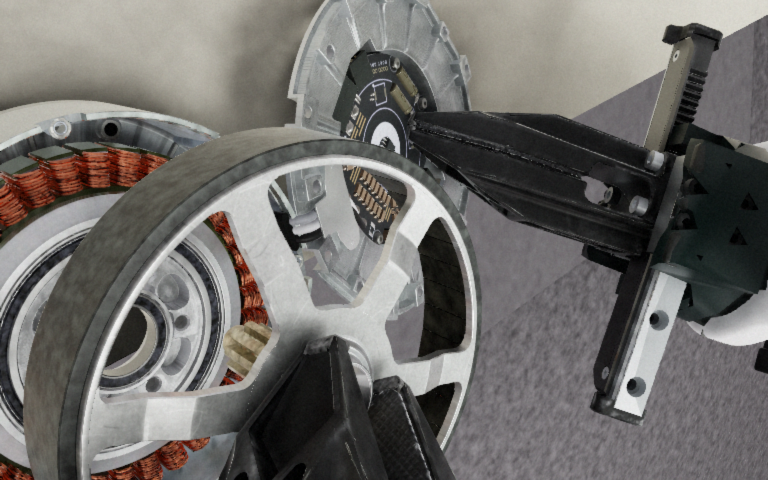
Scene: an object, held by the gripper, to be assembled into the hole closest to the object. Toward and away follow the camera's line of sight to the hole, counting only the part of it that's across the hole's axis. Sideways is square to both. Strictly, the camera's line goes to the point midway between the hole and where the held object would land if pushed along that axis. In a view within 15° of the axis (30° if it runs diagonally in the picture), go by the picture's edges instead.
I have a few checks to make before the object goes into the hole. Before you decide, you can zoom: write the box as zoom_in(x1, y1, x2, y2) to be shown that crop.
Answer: zoom_in(40, 140, 380, 480)
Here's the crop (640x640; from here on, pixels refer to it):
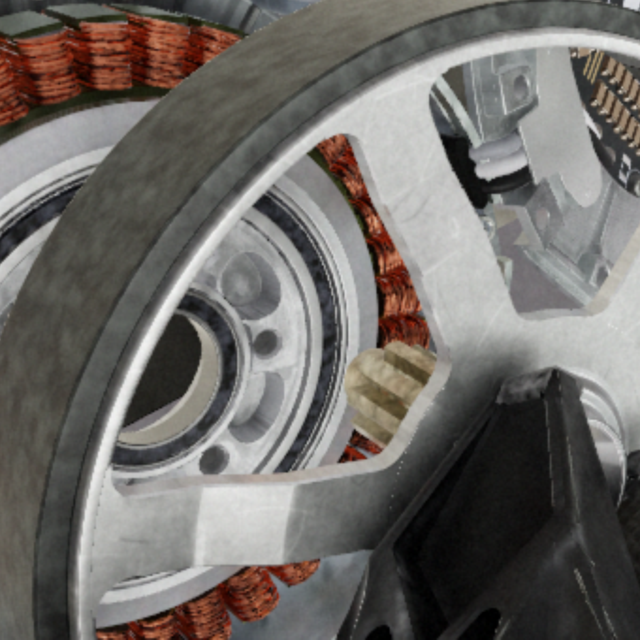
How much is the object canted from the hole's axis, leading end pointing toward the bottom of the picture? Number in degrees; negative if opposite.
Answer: -1
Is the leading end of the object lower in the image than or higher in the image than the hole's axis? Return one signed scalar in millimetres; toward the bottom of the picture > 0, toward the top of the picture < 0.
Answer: -12.2
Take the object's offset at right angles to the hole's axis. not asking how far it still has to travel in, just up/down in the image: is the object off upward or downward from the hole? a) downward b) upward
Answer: b
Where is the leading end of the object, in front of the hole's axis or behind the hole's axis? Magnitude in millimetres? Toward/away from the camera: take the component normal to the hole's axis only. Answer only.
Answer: 6.5 mm behind
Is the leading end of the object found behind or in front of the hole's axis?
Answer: behind
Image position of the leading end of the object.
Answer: (369, 376)
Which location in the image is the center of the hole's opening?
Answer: (154, 378)
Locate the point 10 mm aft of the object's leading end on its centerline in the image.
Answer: (422, 409)
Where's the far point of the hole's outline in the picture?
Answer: (204, 408)
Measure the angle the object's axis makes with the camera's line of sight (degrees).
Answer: 38
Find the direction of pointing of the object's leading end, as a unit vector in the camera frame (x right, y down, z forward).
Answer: [-0.66, -0.24, 0.71]
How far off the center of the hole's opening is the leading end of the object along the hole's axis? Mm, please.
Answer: 23.3 mm
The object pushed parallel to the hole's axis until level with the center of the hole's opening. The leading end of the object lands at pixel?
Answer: (260, 314)
